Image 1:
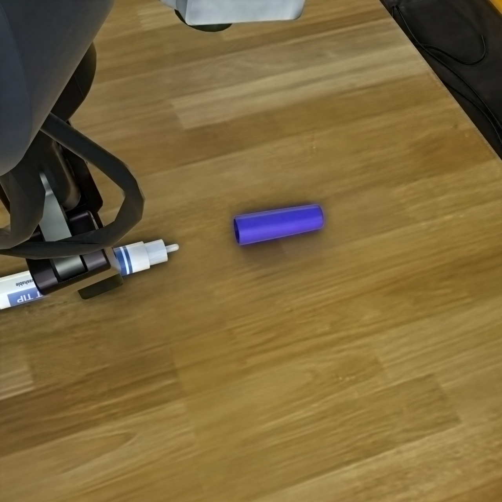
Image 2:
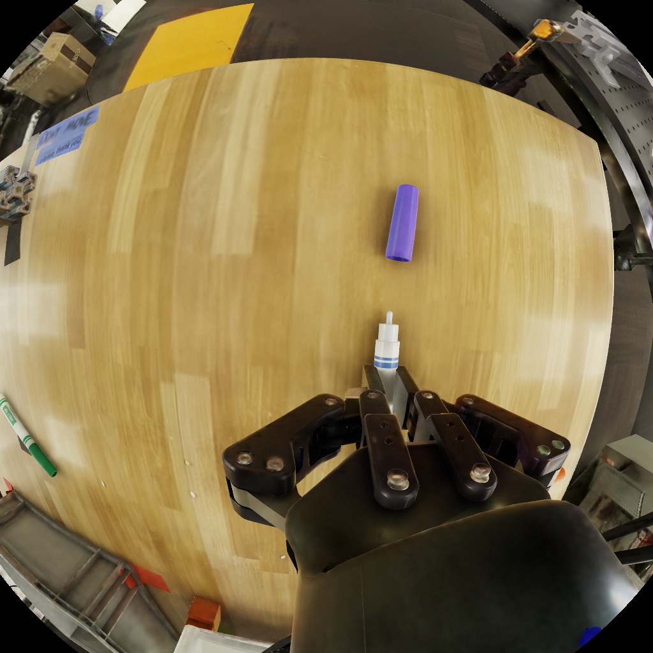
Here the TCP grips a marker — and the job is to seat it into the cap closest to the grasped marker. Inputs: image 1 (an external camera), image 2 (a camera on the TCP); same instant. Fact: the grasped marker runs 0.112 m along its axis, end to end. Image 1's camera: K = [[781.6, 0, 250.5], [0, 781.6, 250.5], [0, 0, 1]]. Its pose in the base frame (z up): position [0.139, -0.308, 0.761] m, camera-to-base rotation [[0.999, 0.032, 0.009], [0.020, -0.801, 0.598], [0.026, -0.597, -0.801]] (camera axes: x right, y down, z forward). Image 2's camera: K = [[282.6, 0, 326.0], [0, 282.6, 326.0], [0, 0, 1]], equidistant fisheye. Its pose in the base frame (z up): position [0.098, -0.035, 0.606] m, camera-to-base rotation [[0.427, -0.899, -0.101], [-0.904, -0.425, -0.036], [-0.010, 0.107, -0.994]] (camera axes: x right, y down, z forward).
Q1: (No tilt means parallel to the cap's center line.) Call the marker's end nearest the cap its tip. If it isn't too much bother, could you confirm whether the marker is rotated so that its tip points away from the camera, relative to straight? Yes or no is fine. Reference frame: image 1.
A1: Yes
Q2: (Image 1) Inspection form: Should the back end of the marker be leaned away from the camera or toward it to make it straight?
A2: The back end should be leaned 6° away from the camera.
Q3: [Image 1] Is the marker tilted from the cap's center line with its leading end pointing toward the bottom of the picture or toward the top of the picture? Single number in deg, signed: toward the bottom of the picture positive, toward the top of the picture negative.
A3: -5
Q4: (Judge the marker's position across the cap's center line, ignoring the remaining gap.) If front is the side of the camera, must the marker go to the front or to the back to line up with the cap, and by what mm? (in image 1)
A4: To the front, 1.4 mm.
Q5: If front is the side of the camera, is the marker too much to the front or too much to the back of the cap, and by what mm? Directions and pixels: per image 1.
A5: Too much to the back, 1.4 mm.
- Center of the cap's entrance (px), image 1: [236, 230]
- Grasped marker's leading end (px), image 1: [178, 246]
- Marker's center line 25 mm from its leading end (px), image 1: [130, 259]
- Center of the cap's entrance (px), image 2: [398, 258]
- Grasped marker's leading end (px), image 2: [389, 310]
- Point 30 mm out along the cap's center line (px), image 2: [388, 310]
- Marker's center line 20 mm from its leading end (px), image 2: [387, 345]
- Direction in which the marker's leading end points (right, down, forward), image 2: [0.05, -1.00, -0.08]
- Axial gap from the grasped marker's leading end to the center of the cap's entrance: 30.2 mm
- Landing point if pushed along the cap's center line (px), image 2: [398, 259]
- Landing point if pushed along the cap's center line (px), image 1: [237, 235]
